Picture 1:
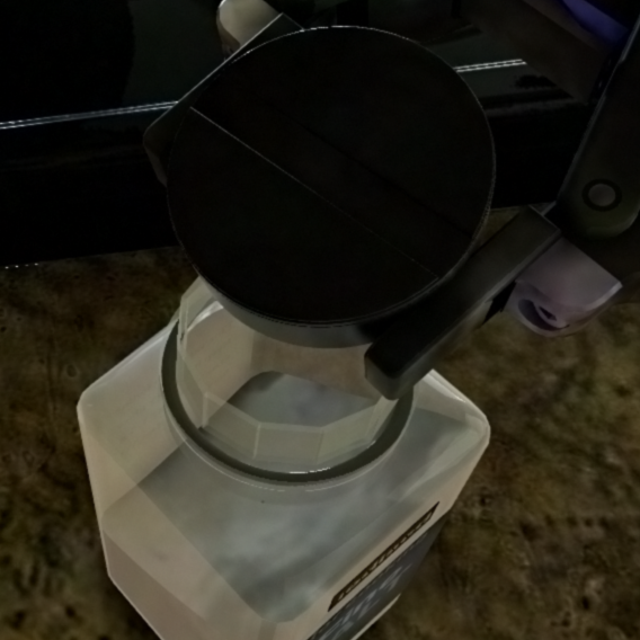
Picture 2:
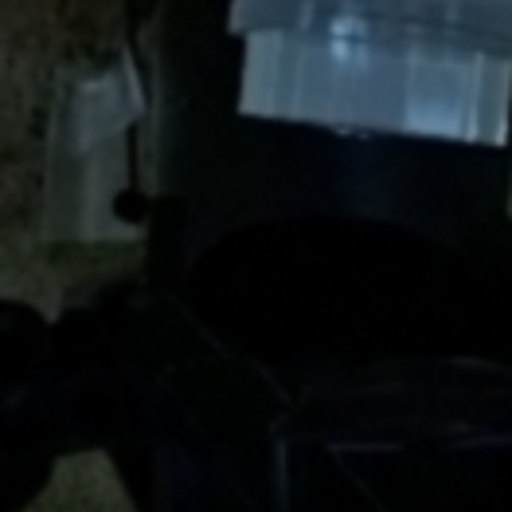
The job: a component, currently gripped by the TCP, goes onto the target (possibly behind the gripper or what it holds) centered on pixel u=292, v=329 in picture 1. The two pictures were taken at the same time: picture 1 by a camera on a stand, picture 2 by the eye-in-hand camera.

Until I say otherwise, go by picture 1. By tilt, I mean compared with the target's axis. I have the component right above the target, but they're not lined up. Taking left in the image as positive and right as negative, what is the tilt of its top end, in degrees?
8°
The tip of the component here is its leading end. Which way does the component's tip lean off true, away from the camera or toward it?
Away
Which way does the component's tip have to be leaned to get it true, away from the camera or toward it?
Toward
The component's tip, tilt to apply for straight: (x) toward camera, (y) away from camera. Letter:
x
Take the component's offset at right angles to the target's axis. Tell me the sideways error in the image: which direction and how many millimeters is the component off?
Right, 3 mm
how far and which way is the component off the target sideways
3 mm right
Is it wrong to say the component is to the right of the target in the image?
No
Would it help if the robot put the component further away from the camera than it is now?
No
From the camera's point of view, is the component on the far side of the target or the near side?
The far side
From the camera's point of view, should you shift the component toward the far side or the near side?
The near side
